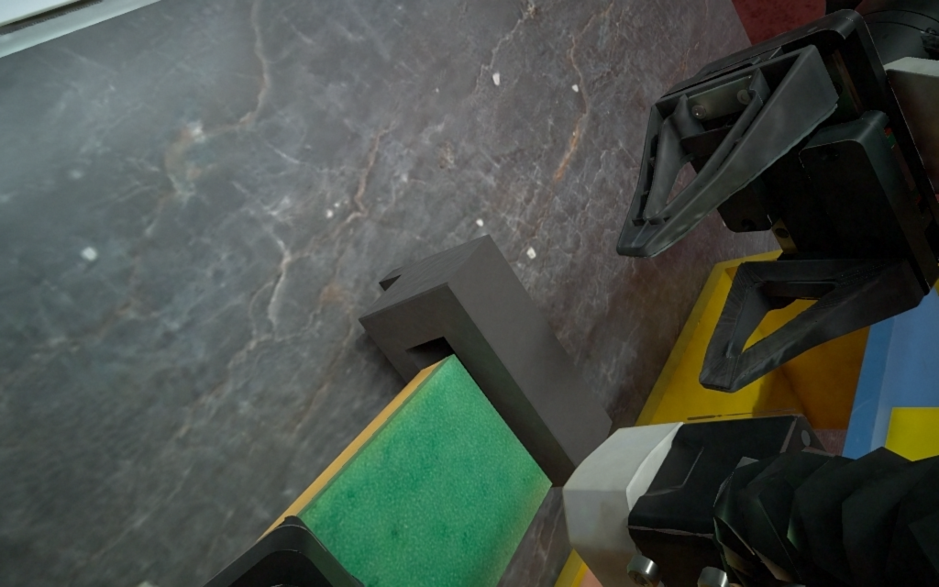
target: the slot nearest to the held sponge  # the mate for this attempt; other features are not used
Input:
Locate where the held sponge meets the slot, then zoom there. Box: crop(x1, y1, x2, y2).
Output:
crop(320, 220, 670, 570)
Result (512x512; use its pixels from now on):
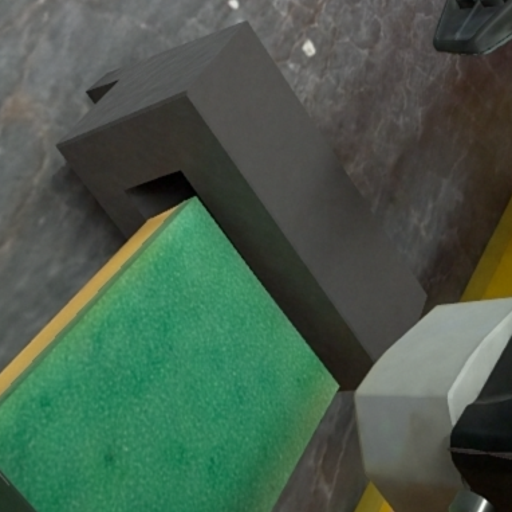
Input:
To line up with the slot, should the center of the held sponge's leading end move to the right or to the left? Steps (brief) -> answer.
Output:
Leading end at (243, 300), slot at (219, 273)
Gap along the axis ≈ 4.7 mm
Pushed straight in, it lands at (250, 288)
Its miss has a component of 34.4 px to the right
Scale that way ≈ 3.48 px/mm
Offset = 34.4 / 3.48 = 9.9 mm
So: left
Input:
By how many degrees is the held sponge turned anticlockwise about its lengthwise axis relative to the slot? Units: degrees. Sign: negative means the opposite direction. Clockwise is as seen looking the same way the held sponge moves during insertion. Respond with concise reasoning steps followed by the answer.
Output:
Across its leading end, its midline runs from (172, 206) to (313, 390)
Matched to the slot, that would run from (181, 203) to (302, 391)
So it's rolled about 7° anticlockwise
So: 7
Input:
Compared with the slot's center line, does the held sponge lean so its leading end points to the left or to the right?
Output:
right
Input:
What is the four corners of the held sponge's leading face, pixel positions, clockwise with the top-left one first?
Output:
(149, 216), (196, 195), (341, 385), (286, 394)
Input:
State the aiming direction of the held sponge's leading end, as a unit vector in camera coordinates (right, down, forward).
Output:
[0.50, -0.49, 0.71]
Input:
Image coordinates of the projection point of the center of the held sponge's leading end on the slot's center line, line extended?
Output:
(212, 284)
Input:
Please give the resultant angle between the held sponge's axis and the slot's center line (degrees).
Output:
5 deg
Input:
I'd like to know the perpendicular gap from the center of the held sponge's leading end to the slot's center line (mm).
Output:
10.0 mm
